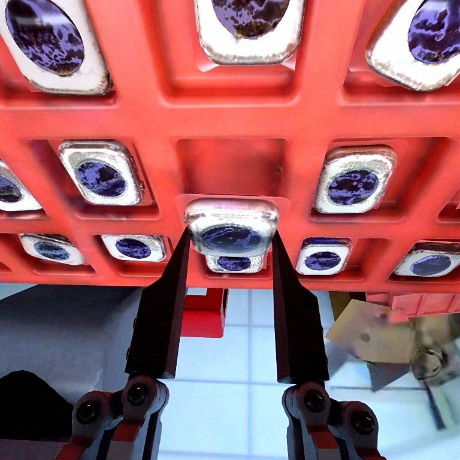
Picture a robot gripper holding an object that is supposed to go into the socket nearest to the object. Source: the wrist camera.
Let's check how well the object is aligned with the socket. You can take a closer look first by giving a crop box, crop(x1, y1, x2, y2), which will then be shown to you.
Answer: crop(100, 40, 350, 290)
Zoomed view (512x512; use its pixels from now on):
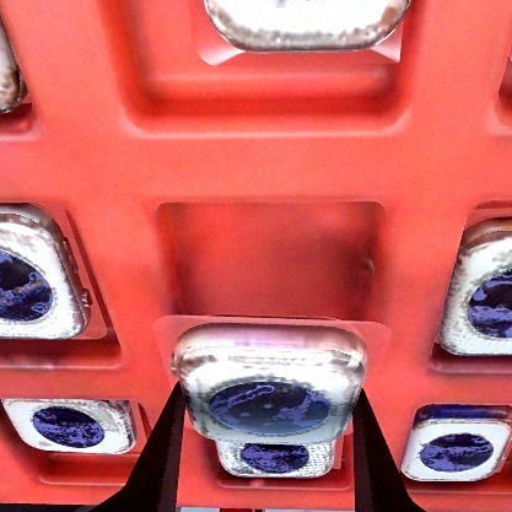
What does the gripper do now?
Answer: Swing the object's rear end 11° toward the viewer, pivoting on its leading end. Roll it 4° anticlockwise, as seen from its rear end. Shift the object 5.9 mm away from the viewer. Then guide it straight in.
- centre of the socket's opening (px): (272, 297)
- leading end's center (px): (271, 370)
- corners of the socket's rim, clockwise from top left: (141, 202), (397, 197), (371, 369), (182, 368)
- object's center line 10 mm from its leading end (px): (269, 410)
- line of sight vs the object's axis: 60°
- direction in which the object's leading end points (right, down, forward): [0.03, -0.88, 0.47]
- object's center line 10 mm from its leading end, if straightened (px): (269, 405)
